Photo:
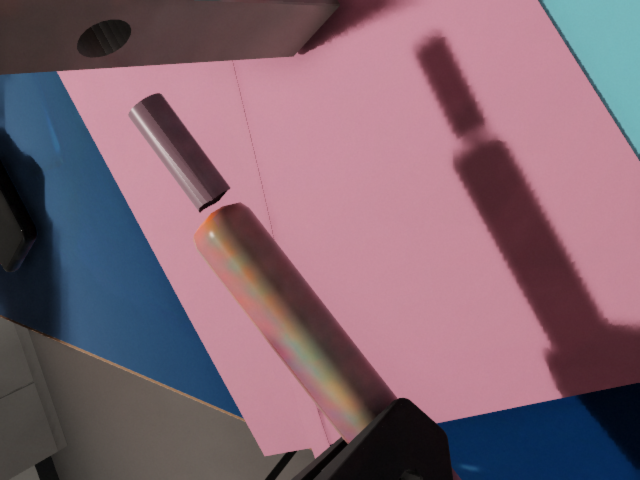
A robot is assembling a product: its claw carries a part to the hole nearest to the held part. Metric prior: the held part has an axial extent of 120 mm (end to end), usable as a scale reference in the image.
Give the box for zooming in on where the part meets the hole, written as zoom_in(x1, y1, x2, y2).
zoom_in(20, 0, 310, 290)
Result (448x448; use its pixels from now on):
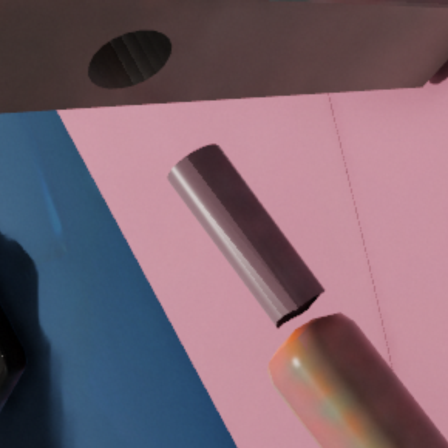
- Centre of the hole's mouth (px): (130, 60)
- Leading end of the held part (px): (193, 162)
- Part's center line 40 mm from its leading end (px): (363, 383)
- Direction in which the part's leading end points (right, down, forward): [-0.61, -0.79, -0.01]
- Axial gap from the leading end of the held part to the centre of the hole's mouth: 13.5 mm
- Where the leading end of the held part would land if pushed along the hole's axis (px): (149, 83)
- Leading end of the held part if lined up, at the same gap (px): (176, 143)
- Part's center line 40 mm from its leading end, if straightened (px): (327, 404)
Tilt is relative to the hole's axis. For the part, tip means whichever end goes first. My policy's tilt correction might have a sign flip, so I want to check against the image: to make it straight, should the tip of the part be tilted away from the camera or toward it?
The tip should be tilted away from the camera.
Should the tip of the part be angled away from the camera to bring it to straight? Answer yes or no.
yes
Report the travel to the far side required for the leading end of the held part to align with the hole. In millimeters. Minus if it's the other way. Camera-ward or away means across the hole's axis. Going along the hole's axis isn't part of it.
-7.4
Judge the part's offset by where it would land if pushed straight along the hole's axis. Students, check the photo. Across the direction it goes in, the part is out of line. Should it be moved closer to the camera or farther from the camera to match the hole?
Closer
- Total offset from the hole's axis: 7.4 mm
